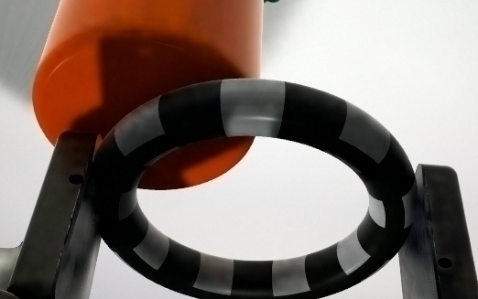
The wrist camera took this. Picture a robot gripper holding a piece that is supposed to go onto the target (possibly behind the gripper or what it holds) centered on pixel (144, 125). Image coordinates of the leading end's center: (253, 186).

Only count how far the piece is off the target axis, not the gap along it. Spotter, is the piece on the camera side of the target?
No

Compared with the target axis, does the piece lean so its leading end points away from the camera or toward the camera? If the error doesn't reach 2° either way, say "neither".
neither

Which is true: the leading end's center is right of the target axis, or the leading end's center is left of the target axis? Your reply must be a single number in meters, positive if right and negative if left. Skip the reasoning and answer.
0.0210

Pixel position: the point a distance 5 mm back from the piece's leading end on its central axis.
(252, 207)

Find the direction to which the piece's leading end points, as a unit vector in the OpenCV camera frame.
[0.01, -0.77, 0.64]

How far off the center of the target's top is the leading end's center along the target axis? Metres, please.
0.0024 m

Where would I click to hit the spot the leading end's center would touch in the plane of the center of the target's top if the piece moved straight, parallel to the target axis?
(254, 176)
